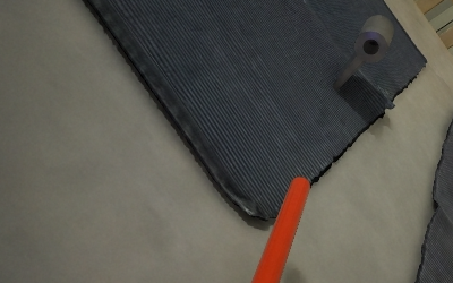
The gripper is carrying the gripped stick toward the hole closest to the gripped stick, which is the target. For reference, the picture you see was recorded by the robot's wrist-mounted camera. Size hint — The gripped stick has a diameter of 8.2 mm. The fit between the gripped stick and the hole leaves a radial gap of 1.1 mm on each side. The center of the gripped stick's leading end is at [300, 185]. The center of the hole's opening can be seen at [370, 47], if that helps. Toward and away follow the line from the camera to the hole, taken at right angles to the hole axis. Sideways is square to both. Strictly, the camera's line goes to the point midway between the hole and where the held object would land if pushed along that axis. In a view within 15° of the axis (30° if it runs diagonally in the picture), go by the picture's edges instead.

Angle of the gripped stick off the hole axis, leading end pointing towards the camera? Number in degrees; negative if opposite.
-3.0
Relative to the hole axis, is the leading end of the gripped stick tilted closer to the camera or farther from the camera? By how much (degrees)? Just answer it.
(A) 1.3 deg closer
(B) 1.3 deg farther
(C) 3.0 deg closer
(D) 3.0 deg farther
D
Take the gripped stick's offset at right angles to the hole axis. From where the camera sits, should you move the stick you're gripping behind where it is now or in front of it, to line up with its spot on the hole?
In front
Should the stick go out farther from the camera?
No
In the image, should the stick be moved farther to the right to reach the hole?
Yes
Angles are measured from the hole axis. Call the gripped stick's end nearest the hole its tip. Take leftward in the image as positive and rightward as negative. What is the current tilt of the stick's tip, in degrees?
2.8°
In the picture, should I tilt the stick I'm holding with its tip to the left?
No
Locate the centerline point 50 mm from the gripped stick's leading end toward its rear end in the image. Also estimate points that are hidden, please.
[273, 260]
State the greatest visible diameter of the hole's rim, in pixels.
16 px
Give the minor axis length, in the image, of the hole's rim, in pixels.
15 px
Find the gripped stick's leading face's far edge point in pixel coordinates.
[297, 193]
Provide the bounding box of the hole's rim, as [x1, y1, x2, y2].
[362, 39, 378, 54]
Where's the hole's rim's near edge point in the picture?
[374, 40]
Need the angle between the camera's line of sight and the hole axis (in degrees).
19.0 deg
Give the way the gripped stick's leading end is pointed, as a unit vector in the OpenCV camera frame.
[0.14, -0.40, 0.90]
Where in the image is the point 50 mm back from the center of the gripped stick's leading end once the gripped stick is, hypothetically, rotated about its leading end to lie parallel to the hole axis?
[263, 262]
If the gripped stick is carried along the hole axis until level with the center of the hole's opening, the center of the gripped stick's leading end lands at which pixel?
[361, 56]
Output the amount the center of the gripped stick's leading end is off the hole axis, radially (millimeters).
9 mm
